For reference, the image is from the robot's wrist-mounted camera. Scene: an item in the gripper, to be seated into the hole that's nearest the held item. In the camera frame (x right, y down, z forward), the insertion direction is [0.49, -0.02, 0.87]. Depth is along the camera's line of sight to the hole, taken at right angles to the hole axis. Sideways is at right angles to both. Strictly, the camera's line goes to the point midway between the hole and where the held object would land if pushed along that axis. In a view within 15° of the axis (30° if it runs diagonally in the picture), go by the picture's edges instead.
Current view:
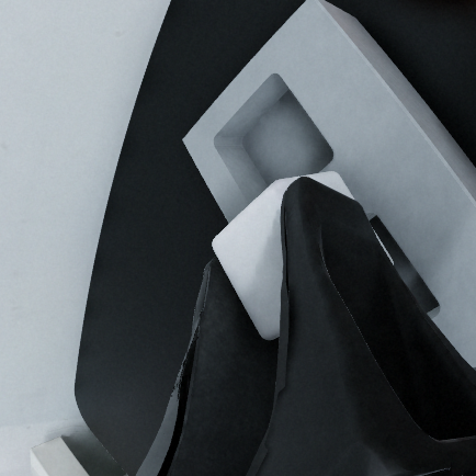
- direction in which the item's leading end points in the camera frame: [0.58, -0.06, 0.81]
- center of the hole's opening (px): (362, 291)
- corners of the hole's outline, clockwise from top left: (290, 271), (373, 208), (444, 311), (350, 364)
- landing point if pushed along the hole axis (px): (341, 240)
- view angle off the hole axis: 30°
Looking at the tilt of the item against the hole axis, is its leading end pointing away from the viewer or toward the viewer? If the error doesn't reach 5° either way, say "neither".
toward
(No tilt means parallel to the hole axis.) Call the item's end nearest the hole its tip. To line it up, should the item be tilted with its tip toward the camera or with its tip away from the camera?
Tilt it 6° with its tip away from the camera.
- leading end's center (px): (330, 244)
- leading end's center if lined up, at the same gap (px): (351, 298)
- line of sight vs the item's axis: 37°
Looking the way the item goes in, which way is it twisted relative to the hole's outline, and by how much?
Clockwise, 2°
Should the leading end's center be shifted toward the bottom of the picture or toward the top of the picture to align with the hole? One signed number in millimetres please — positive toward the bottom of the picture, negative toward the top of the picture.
17.1
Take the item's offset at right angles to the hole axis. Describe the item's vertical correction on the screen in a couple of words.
Move it down
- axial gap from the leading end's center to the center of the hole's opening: 7.5 mm
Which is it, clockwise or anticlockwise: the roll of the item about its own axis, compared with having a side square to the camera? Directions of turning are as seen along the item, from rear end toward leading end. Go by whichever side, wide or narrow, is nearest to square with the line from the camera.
anticlockwise
